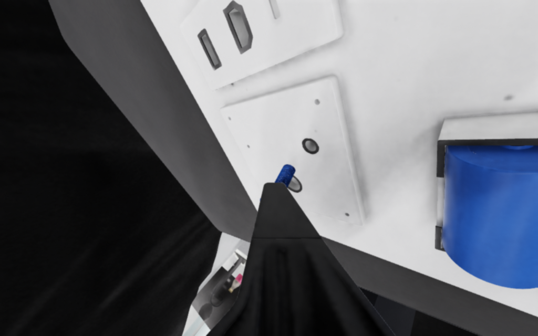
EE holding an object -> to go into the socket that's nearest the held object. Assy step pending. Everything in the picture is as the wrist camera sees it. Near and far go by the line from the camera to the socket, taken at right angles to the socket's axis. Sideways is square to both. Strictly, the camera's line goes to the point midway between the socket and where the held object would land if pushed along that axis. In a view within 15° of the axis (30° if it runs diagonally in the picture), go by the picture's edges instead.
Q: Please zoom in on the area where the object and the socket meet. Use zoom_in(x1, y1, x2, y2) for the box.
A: zoom_in(260, 100, 360, 200)
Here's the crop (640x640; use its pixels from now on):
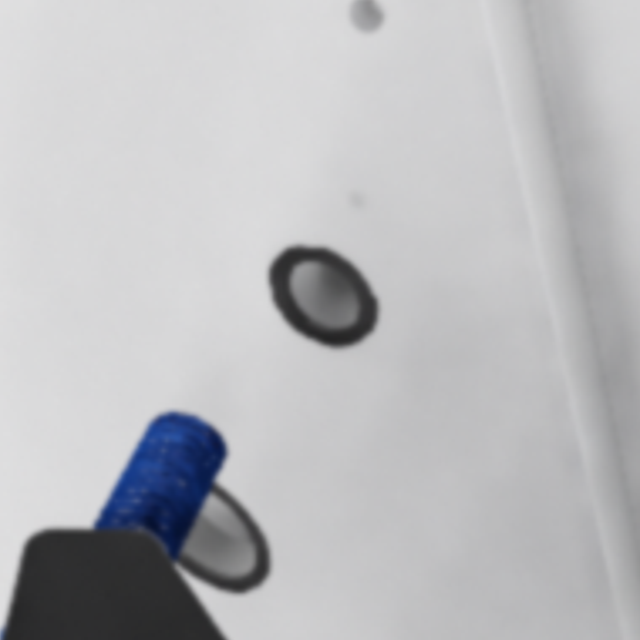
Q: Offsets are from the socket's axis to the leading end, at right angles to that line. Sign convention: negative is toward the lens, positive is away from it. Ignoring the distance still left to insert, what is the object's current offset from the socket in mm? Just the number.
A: 2.6
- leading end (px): (188, 439)
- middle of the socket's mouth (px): (321, 297)
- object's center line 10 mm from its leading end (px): (148, 513)
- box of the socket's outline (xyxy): [285, 261, 358, 332]
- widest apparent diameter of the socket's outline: 83 px
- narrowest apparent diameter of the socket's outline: 60 px
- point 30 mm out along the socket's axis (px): (159, 461)
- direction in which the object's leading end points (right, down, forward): [0.44, -0.70, 0.57]
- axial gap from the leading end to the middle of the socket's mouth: 23.8 mm
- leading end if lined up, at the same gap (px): (196, 424)
